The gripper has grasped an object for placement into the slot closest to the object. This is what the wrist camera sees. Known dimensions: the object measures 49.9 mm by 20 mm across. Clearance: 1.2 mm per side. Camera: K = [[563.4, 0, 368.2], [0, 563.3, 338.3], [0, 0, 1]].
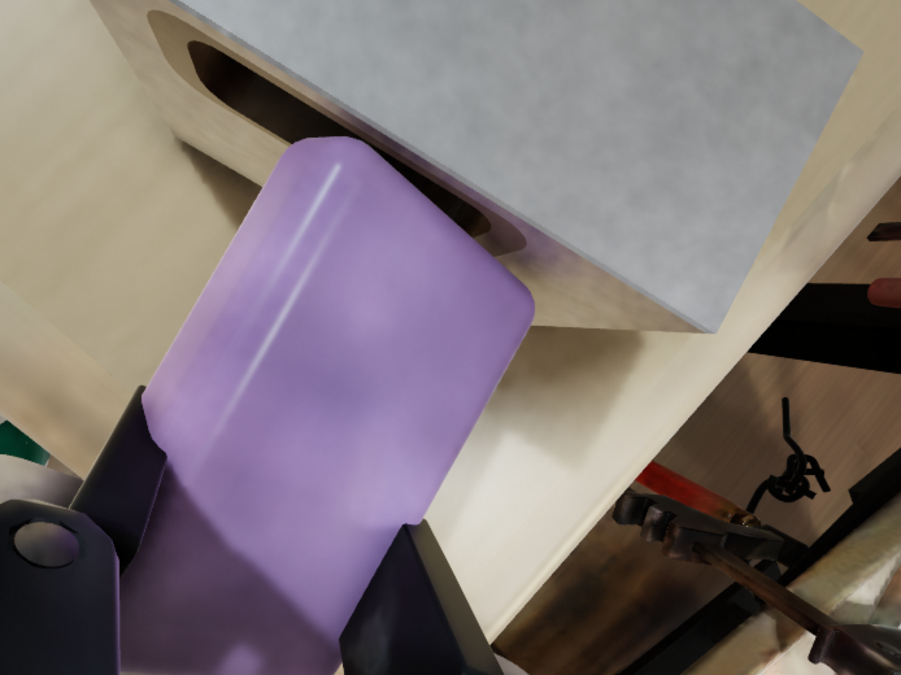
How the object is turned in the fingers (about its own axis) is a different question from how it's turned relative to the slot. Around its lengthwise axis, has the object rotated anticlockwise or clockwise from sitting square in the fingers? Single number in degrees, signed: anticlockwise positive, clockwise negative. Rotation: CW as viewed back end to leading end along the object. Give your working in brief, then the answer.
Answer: Across its leading end, its midline runs from (329, 127) to (511, 285)
Square in the fingers, that would run from (312, 134) to (539, 290)
So it's rolled about 19° clockwise
Answer: -19

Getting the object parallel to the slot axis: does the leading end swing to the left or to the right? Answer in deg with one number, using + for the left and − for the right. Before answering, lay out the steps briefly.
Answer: Leading end at (434, 218)
50 mm back along its center line: (278, 492)
If it were straight, that would be at (283, 494)
The difference has a component of 5.7 px to the left
At about 6.32 px/mm, that's 5.7 / 6.32 = 0.9 mm
Its back end leans asin(0.9 / 50) = 1° that way, so its leading end points to the right
Answer: 1

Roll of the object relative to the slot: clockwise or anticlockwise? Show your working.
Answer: Across its leading end, its midline runs from (329, 127) to (511, 285)
Matched to the slot, that would run from (309, 140) to (549, 290)
So it's rolled about 27° clockwise
Answer: clockwise
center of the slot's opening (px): (341, 153)
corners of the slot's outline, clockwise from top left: (179, 25), (504, 225), (458, 243), (203, 91)
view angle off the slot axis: 74 degrees
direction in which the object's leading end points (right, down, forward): [0.50, -0.87, 0.03]
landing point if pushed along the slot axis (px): (440, 207)
